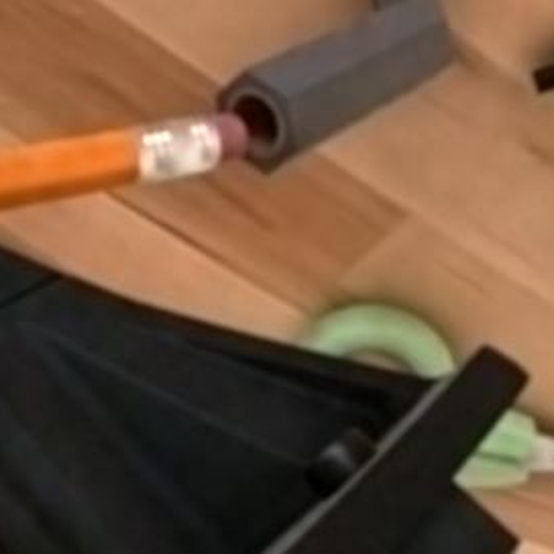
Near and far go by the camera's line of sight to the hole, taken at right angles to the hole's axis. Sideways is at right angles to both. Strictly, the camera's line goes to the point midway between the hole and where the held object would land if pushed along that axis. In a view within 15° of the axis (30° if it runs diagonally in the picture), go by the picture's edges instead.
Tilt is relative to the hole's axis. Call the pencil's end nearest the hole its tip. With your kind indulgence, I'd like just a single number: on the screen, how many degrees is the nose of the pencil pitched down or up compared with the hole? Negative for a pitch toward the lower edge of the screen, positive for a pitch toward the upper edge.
-12°
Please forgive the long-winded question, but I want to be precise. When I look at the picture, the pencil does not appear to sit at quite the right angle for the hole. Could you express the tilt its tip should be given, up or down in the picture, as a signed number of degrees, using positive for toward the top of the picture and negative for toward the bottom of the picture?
+12°
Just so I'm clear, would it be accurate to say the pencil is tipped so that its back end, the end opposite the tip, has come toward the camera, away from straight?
No
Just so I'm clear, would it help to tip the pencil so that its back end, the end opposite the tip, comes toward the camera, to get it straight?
Yes
